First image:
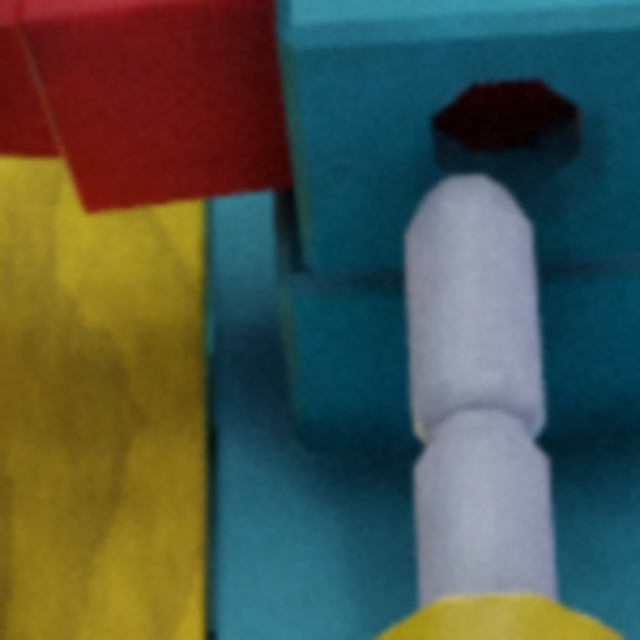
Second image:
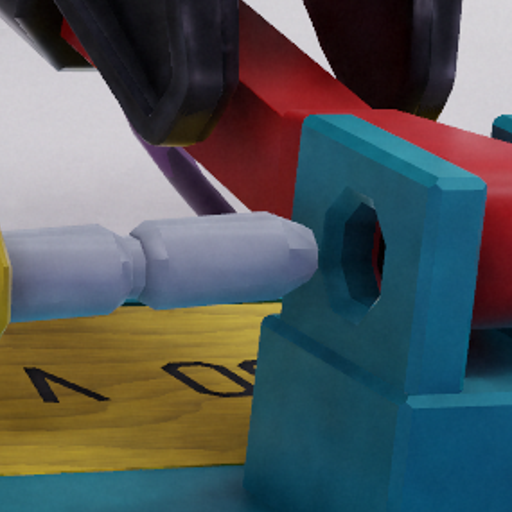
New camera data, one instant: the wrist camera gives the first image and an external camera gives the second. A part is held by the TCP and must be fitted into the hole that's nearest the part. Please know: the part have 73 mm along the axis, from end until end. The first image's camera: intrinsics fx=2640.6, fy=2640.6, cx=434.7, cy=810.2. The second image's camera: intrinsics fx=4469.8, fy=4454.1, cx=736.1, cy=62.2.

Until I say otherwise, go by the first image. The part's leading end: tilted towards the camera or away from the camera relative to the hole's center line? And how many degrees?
3° towards
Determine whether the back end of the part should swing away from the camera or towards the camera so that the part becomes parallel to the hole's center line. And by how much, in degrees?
3° towards
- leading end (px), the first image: (466, 198)
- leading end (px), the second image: (308, 252)
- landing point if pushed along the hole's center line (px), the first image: (464, 158)
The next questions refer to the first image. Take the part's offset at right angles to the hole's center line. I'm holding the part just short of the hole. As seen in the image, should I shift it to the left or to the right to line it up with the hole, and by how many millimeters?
To the right, 2.9 mm
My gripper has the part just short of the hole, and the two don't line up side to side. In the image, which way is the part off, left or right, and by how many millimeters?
Left, 2.9 mm
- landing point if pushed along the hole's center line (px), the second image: (340, 251)
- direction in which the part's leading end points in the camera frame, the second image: [0.85, -0.05, 0.53]
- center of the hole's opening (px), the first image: (508, 151)
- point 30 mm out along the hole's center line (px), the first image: (532, 529)
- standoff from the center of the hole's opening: 3.5 mm
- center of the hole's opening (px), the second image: (353, 255)
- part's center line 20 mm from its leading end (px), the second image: (117, 267)
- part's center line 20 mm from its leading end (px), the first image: (480, 459)
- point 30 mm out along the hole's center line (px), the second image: (66, 260)
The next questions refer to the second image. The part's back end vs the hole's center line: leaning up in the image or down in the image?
down
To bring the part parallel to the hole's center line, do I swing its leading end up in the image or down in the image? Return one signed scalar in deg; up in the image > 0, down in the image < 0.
-3
